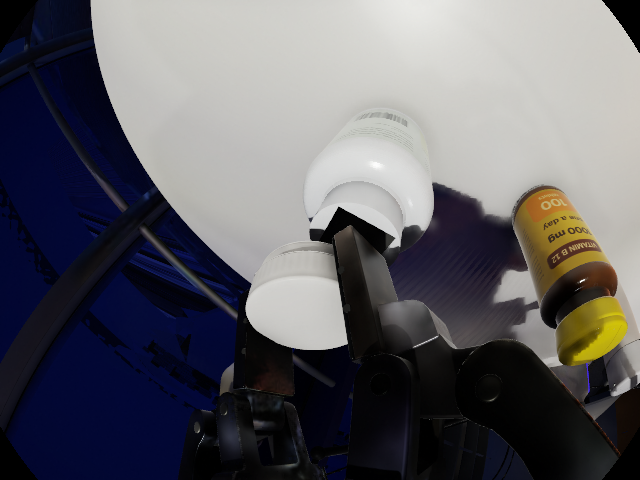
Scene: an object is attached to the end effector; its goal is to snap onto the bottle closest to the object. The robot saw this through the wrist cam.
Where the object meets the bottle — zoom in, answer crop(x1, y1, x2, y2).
crop(210, 150, 430, 370)
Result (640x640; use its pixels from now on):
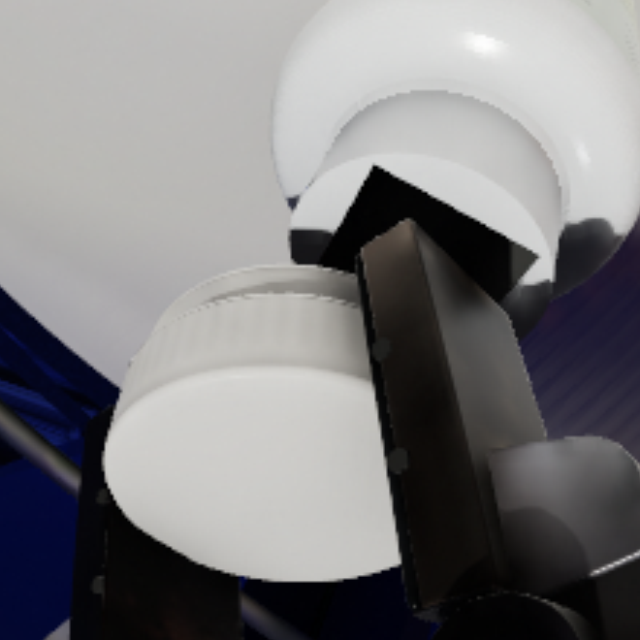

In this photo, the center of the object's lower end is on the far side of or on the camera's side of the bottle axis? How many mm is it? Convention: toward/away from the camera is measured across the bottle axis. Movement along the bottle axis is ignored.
14 mm to the far side

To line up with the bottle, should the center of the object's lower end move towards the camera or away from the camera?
towards

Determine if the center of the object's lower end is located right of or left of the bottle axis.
left

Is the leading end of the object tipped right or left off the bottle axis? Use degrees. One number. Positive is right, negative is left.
-15

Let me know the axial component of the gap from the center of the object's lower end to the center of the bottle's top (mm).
12

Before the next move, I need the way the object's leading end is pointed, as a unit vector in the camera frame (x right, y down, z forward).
[0.03, -0.61, 0.79]

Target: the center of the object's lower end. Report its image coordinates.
(294, 382)

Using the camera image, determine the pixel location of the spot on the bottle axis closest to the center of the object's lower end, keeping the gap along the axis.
(393, 339)

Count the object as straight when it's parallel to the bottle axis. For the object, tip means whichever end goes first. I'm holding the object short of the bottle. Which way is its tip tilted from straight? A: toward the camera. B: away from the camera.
B

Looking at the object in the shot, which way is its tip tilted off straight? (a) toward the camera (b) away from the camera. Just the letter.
b

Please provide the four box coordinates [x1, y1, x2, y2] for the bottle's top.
[290, 152, 554, 362]

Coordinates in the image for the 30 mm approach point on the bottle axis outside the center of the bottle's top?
(341, 482)

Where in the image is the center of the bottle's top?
(417, 269)
